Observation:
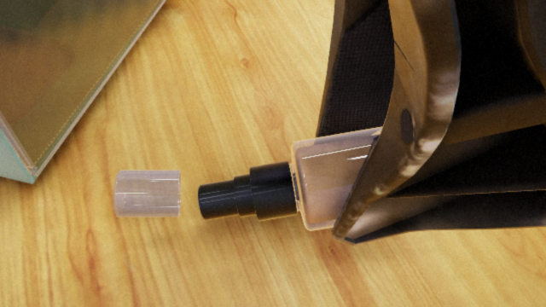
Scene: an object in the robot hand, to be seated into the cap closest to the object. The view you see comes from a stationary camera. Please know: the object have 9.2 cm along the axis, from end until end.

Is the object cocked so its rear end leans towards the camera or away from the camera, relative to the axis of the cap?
Towards

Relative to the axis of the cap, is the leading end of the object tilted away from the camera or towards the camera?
Away

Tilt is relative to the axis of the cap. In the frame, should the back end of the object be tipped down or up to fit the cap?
down

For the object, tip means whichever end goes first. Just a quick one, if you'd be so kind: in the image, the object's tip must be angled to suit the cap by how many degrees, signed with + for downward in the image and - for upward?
-9°
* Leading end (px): (202, 202)
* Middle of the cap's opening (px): (179, 193)
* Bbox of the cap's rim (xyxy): [178, 172, 181, 214]
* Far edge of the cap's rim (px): (180, 193)
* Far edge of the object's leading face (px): (205, 201)
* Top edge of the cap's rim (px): (180, 172)
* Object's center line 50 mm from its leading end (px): (322, 182)
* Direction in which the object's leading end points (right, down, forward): [-0.99, 0.17, 0.00]
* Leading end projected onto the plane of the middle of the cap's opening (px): (178, 202)
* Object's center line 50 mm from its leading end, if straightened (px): (318, 201)
